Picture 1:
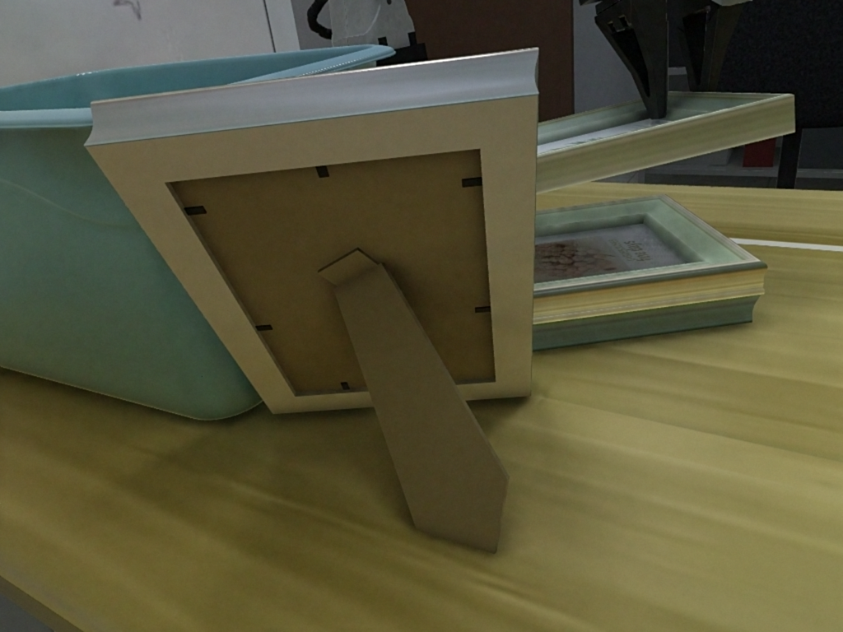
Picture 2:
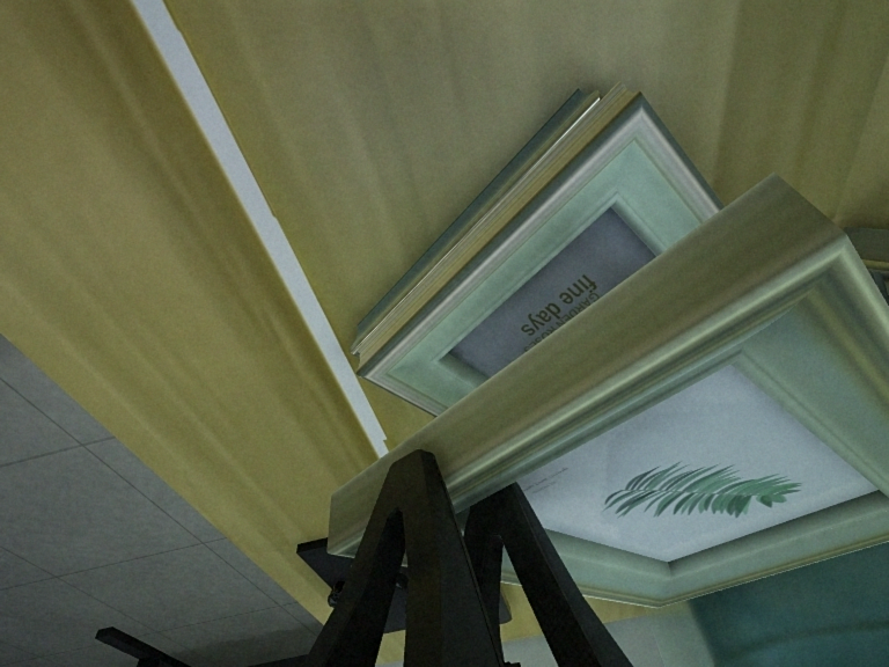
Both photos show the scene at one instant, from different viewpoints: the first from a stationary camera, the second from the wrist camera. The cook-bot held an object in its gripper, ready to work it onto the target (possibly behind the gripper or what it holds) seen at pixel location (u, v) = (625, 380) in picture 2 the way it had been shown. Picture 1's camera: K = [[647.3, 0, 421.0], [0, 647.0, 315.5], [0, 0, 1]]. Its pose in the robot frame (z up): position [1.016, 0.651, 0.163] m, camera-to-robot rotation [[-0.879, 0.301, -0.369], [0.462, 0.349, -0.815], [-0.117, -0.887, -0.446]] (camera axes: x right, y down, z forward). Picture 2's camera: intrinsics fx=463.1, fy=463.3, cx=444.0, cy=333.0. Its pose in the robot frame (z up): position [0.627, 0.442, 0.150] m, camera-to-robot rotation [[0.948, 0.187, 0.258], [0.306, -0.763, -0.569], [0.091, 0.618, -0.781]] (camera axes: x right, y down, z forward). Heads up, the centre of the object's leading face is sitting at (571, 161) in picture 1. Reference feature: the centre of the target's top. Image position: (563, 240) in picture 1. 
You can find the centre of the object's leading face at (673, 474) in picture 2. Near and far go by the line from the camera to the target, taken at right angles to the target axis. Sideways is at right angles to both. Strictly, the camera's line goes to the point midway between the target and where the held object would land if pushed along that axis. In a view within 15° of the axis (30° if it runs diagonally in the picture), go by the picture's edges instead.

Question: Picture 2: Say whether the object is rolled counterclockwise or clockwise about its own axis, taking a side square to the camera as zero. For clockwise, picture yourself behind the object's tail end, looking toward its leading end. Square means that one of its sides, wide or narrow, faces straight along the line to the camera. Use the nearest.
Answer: counterclockwise
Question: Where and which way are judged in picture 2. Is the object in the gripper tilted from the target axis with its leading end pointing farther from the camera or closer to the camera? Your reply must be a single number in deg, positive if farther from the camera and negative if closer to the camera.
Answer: -7
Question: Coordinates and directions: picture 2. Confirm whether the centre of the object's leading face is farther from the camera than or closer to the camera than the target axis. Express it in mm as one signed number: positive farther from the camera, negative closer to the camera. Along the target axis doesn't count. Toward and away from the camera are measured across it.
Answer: -6
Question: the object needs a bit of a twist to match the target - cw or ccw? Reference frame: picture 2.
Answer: cw
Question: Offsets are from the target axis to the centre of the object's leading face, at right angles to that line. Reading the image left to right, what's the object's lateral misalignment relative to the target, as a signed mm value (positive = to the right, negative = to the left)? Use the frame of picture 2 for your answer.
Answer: -2 mm
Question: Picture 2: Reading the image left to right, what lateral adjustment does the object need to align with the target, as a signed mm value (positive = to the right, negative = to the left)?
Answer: +2 mm
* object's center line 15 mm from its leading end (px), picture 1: (568, 136)
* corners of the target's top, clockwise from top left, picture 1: (414, 225), (665, 192), (765, 261), (426, 305)
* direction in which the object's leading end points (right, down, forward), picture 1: [0.22, 0.91, 0.34]
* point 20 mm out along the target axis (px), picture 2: (644, 414)
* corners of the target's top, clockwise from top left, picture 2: (359, 378), (645, 99), (854, 383), (615, 515)
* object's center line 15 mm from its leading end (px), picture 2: (692, 515)
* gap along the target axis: 52 mm
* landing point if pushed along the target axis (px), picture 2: (617, 375)
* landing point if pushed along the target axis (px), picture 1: (572, 239)
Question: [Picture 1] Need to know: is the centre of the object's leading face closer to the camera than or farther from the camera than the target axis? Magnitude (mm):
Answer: farther, 1 mm
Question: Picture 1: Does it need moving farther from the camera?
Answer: No.
